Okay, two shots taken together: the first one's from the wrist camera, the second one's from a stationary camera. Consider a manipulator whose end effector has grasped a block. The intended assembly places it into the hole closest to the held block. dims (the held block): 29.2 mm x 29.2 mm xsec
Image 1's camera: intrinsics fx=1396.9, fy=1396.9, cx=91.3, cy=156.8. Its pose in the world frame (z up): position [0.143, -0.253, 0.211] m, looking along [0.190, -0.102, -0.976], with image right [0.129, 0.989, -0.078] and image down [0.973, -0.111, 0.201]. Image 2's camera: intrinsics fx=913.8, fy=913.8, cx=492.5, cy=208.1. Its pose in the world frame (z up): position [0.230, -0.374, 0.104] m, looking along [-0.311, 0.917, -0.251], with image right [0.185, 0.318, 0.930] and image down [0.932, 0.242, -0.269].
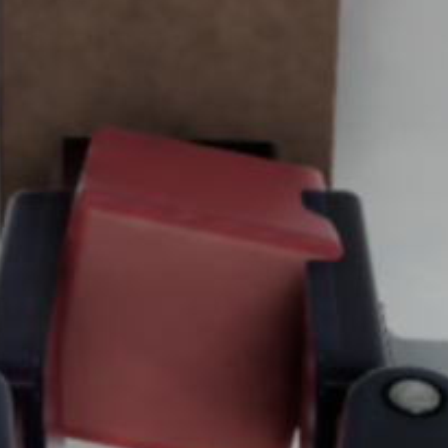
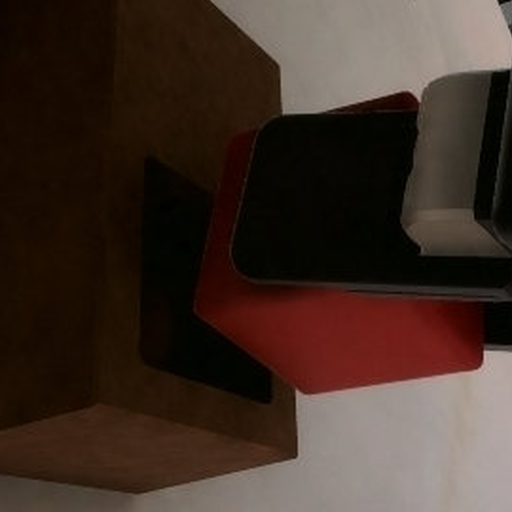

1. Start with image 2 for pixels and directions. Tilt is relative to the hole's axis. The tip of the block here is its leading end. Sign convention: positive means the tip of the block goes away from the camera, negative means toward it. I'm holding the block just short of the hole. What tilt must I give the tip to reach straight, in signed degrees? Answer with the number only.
-2

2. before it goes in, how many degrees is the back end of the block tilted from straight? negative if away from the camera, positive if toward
+2°

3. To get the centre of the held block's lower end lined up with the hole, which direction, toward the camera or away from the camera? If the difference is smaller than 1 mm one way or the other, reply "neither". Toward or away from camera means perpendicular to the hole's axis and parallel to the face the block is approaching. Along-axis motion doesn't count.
toward

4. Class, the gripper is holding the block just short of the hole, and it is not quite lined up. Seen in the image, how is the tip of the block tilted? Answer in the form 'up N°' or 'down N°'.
up 4°

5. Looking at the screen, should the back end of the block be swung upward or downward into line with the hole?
upward

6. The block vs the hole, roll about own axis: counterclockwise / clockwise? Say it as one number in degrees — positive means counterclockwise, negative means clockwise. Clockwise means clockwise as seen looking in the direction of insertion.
-11

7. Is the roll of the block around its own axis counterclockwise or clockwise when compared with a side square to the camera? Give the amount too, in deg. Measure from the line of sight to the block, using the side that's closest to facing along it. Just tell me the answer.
clockwise, 35°

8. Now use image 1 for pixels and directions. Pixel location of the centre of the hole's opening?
(162, 249)

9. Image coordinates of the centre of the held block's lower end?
(185, 250)

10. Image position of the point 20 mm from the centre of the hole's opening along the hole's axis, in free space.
(157, 293)

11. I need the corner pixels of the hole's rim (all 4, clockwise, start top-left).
(50, 136), (278, 141), (271, 359), (50, 351)

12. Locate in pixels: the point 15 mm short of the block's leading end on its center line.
(183, 294)

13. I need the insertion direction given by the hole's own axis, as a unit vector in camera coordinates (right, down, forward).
[0.08, -0.20, 0.98]

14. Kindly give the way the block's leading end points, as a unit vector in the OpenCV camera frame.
[0.07, -0.28, 0.96]

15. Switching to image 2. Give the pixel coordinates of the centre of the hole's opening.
(211, 285)

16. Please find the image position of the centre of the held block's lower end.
(265, 268)

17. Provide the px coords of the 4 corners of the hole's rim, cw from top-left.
(144, 151), (266, 228), (272, 406), (138, 362)

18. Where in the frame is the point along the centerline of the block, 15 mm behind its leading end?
(357, 250)

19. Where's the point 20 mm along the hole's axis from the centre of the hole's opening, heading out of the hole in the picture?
(334, 249)

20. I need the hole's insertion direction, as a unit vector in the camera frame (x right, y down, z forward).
[-0.93, 0.27, 0.25]

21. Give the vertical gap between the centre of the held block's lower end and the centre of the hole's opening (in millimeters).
6.9 mm

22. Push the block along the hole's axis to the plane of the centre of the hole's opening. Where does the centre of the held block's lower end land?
(224, 280)

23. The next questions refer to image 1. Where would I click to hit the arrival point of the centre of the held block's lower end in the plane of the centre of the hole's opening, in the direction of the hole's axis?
(185, 236)
